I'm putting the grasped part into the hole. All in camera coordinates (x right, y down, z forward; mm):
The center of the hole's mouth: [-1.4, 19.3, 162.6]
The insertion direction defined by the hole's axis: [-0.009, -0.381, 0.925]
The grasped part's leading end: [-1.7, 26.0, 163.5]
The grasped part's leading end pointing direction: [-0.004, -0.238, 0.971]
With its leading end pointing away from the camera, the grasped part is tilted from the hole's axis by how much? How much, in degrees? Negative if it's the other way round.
9
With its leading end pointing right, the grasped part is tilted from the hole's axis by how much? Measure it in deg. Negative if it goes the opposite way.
0
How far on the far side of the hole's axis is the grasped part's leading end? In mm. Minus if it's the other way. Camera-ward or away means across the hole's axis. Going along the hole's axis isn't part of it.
6.6
